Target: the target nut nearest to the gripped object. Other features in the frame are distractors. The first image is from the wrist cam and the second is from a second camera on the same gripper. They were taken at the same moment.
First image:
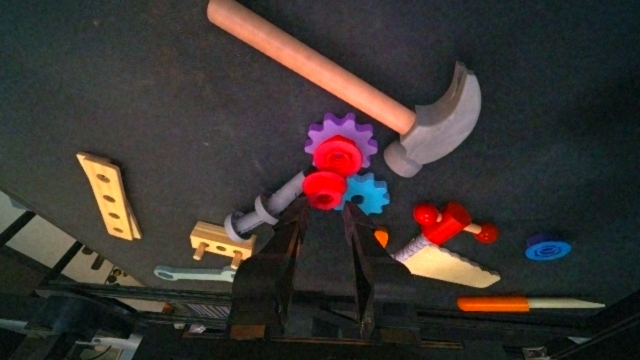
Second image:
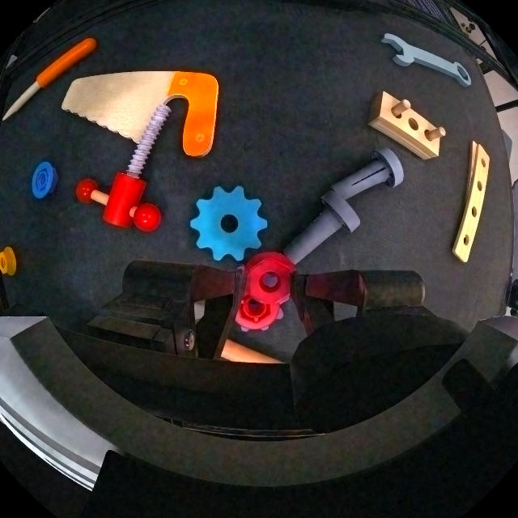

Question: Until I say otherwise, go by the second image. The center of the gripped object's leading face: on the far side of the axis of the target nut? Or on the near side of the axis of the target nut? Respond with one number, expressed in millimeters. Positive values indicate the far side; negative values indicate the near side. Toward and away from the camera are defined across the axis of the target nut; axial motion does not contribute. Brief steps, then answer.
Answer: The second image: leading end at (269, 278), target nut at (255, 307)
The first image: leading end at (324, 185), target nut at (337, 161)
Let g be the gap along the axis, d the offset away from the second image's camera, and s the offset to the right in the second image
s ≈ 14.5 mm
In the second image it looks -17.2 mm out along the axis: 0.37 g + 0.92 d - 0.12 s = -17.2
In the first image it looks 19.6 mm out along the axis: 0.67 g - 0.7 d + 0.24 s = 19.6
Solving: g = 4.6 mm, d = -18.6 mm
Answer: -18.6
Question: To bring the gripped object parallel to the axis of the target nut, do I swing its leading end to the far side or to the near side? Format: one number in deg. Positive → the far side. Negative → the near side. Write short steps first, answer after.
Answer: Leading end at (269, 278)
10 mm back along its center line: (269, 281)
If it were straight, that would be at (271, 282)
The difference has a component of 1.4 px to the near side
At about 1.6 px/mm, that's 1.4 / 1.6 = 0.9 mm
Its back end leans asin(0.9 / 10) = 5° that way, so its leading end points to the far side
Answer: -5
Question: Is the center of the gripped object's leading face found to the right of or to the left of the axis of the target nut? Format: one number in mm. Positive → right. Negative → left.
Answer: 14.5
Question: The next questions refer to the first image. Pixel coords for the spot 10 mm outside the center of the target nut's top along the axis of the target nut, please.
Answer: (336, 170)
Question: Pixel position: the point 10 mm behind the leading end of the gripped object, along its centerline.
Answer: (324, 196)
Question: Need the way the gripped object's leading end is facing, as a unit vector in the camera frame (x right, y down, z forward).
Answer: [0.02, -0.76, 0.65]
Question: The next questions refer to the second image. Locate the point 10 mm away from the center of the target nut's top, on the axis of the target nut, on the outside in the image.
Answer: (255, 313)
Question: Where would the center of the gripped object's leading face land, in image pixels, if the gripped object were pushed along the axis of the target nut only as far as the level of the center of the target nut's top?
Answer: (268, 276)
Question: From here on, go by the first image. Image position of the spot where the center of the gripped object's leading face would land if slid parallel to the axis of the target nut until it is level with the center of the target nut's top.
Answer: (325, 181)
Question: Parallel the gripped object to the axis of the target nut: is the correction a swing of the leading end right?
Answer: yes
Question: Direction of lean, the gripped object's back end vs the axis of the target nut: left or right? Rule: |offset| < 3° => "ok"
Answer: right
